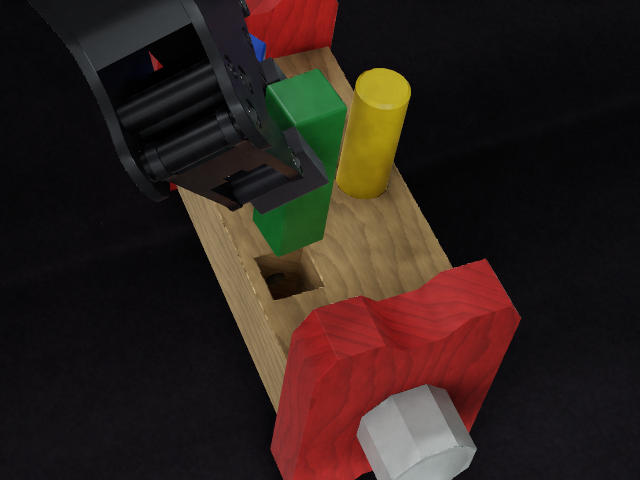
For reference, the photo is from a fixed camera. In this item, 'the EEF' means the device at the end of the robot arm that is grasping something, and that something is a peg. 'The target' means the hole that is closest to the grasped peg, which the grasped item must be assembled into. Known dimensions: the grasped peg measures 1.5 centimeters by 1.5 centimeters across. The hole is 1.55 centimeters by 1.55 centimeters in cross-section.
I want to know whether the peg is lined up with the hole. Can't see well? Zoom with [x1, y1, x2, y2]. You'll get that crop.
[140, 80, 440, 380]
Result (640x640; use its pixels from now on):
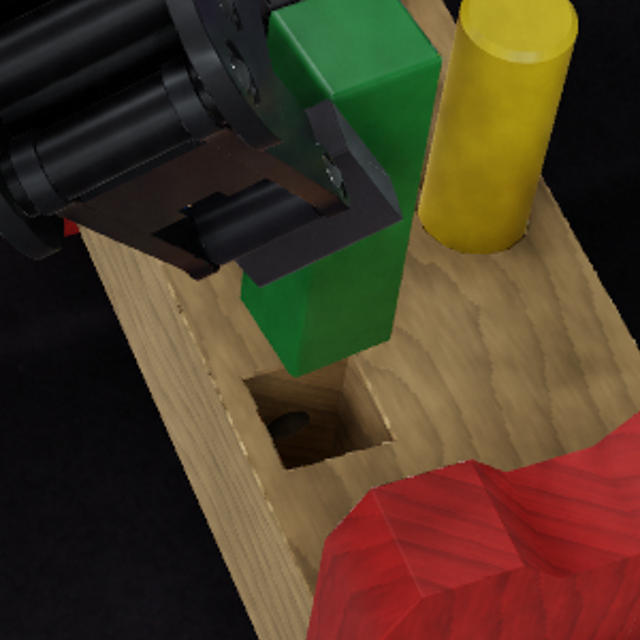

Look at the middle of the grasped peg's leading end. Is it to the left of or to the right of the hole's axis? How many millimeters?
left, 2.4 mm

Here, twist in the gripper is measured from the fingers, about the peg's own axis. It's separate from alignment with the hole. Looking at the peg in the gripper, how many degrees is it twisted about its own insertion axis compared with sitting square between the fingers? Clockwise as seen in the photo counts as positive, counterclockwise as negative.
-14°

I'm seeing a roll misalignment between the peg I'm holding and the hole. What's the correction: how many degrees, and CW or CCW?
7° CW

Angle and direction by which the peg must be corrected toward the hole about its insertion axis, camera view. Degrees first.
7° clockwise

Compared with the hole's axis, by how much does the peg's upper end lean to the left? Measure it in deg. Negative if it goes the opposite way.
1

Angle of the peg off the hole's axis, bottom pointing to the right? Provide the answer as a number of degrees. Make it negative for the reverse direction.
1

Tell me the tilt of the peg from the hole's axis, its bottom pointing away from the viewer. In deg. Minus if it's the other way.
0

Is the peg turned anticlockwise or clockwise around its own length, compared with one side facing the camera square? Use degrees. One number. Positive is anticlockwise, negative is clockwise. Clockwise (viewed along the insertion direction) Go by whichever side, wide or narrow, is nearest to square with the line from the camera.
36
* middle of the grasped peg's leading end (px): (315, 319)
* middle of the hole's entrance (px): (319, 408)
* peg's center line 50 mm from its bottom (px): (353, 57)
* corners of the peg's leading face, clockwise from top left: (235, 296), (337, 256), (395, 341), (292, 384)
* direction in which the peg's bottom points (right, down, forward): [-0.11, 0.58, 0.81]
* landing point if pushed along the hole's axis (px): (301, 408)
